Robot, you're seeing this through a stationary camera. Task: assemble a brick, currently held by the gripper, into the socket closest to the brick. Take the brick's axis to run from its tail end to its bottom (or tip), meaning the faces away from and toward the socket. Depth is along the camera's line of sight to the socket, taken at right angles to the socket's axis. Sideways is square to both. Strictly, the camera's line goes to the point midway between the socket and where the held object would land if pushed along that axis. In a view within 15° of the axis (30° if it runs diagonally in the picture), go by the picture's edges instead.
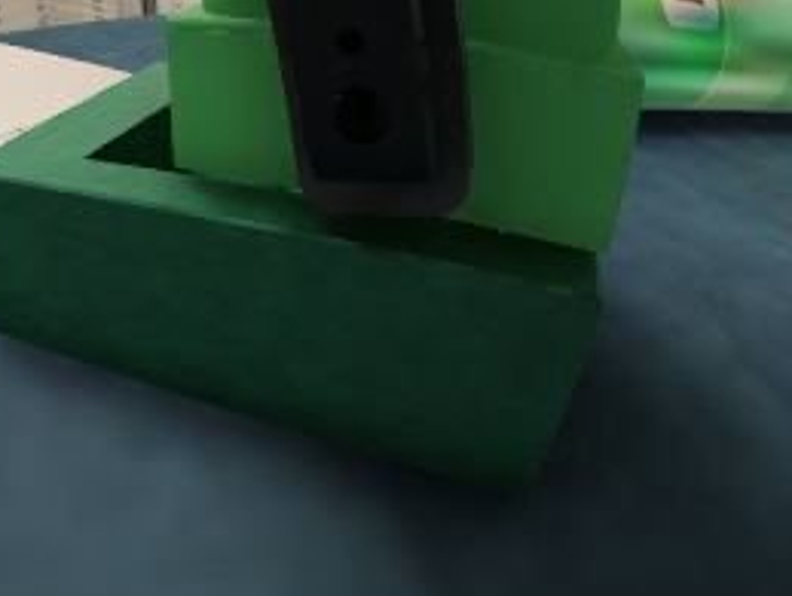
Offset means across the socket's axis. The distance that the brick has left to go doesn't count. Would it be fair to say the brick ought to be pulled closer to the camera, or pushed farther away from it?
pushed
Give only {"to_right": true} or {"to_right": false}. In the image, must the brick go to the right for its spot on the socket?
{"to_right": false}
